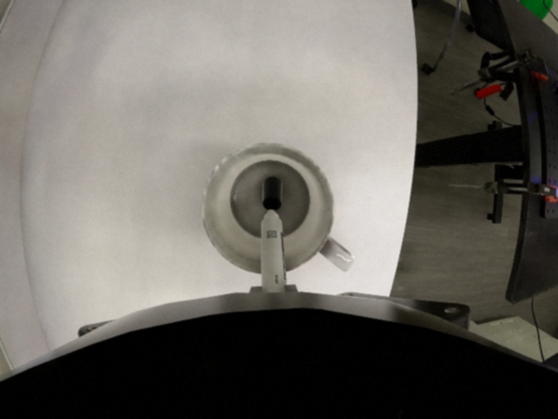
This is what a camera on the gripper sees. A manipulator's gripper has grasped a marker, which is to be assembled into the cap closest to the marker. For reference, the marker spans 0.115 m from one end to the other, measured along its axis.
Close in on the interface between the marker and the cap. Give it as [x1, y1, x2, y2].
[220, 150, 320, 250]
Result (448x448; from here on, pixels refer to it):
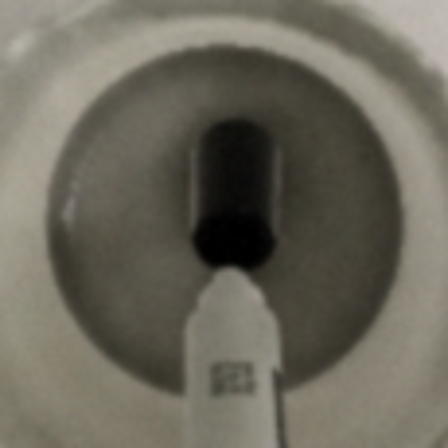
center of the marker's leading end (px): [232, 261]
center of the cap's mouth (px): [233, 242]
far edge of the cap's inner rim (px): [232, 268]
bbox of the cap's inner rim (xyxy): [200, 215, 267, 268]
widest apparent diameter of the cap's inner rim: 67 px
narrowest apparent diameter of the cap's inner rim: 53 px
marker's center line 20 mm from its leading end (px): [234, 332]
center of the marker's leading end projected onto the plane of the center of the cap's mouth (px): [233, 241]
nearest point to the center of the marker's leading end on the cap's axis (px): [232, 262]
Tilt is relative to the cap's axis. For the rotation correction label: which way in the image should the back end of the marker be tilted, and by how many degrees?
Left, 3°
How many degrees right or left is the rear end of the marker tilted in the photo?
3° right.
